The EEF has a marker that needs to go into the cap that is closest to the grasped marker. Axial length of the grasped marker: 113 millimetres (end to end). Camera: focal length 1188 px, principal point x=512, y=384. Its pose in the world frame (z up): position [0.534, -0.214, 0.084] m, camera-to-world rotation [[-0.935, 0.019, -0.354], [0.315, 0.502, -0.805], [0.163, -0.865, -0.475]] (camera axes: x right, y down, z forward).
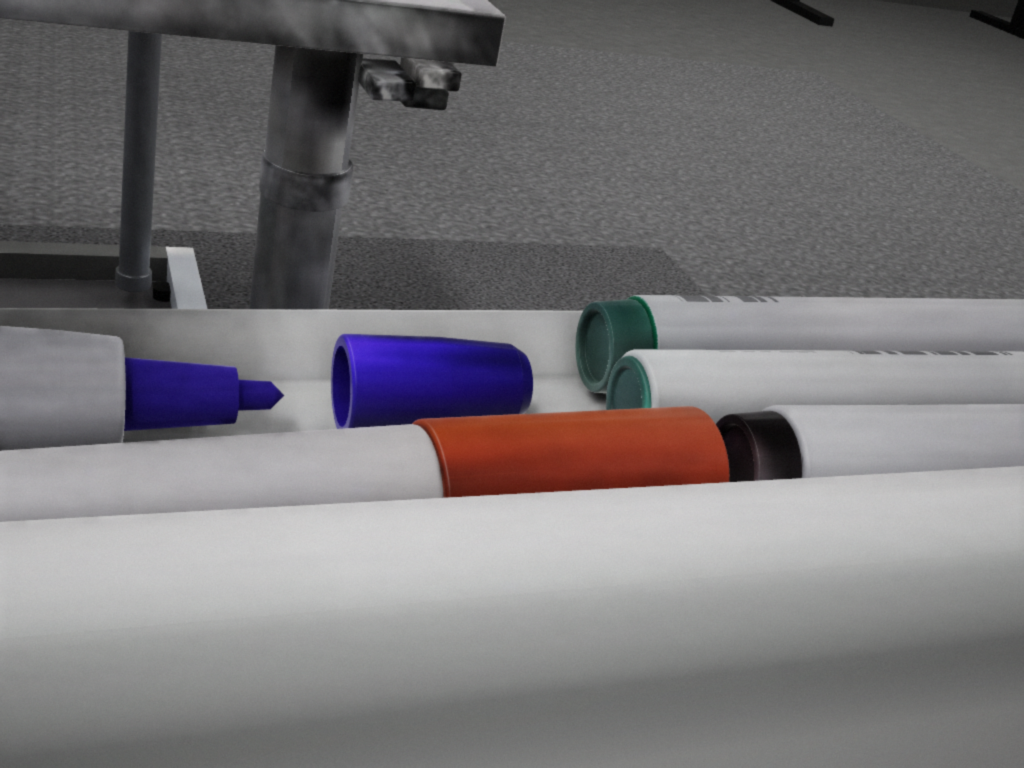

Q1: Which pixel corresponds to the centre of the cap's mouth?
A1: x=341, y=386
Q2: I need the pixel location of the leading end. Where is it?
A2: x=284, y=395
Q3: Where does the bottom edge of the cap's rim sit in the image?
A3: x=341, y=427
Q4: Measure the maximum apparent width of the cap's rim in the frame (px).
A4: 81
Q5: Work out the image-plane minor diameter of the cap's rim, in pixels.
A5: 18
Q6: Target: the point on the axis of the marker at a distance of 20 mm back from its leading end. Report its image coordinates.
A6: x=137, y=394
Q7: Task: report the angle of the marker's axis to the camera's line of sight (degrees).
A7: 79
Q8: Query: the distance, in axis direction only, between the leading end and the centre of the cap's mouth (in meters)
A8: 0.009
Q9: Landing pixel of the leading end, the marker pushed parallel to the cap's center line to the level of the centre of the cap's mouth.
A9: x=344, y=394
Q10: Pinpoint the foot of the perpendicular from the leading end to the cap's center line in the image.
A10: x=281, y=387
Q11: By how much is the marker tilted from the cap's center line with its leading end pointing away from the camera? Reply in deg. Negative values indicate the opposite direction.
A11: 1
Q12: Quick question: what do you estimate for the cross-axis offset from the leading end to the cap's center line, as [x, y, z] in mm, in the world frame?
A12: [0.0, -2.3, 0.0]
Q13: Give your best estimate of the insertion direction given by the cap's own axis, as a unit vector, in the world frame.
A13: [-1.00, 0.00, 0.00]
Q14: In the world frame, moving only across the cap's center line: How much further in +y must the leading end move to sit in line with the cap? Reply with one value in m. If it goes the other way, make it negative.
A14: -0.002
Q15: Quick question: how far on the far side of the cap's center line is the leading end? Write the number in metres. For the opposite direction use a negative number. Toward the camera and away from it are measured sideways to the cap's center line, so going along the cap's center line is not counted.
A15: -0.002
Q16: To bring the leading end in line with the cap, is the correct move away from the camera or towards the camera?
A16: away
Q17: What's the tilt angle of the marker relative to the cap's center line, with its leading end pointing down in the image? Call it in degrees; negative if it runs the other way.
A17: 2
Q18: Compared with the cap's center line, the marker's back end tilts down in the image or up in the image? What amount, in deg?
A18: 2° up
